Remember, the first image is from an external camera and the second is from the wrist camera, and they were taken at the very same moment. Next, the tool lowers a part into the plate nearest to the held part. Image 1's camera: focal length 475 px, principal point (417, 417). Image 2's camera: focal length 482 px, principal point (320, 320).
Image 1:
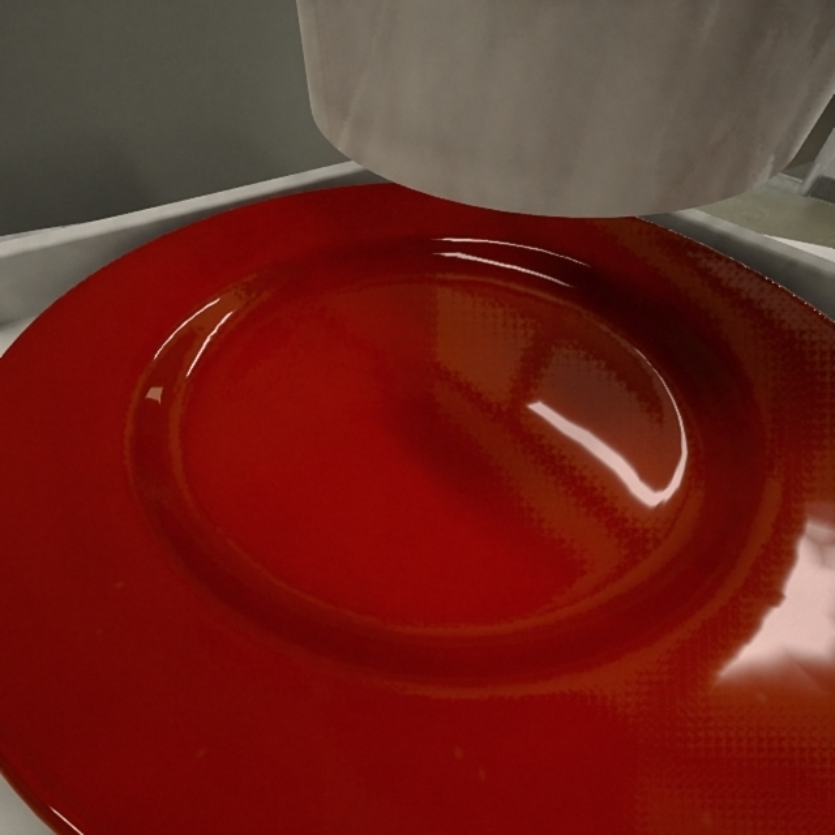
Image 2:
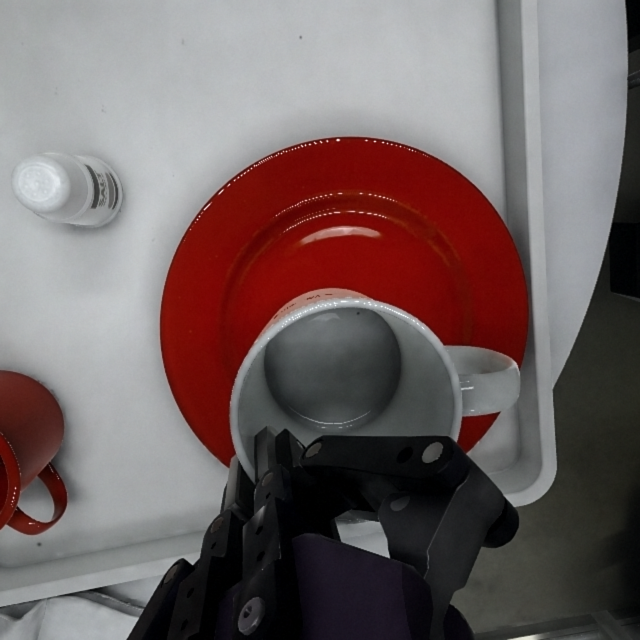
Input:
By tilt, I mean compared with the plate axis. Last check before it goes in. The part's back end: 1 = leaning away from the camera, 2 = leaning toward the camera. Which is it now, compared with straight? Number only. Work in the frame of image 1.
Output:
2

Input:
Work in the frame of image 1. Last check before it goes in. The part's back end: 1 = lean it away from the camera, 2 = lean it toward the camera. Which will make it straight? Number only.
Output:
1

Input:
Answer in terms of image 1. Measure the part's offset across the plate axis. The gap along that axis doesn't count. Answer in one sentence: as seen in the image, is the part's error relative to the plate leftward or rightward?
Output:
Its error is rightward.

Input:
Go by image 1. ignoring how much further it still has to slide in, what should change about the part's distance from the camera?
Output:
make it farther

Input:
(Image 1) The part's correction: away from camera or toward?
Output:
Away from the camera.

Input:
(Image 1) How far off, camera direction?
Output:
22.9 mm too close to the camera.
